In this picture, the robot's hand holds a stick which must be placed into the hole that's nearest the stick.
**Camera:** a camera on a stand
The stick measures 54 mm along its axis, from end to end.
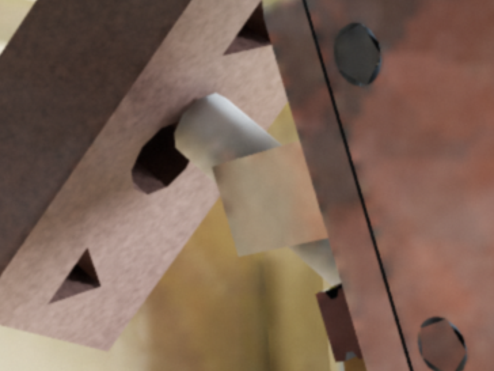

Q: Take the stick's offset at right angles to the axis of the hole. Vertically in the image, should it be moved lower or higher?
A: Lower
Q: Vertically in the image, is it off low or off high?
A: High
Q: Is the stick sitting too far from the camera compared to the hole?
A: Yes
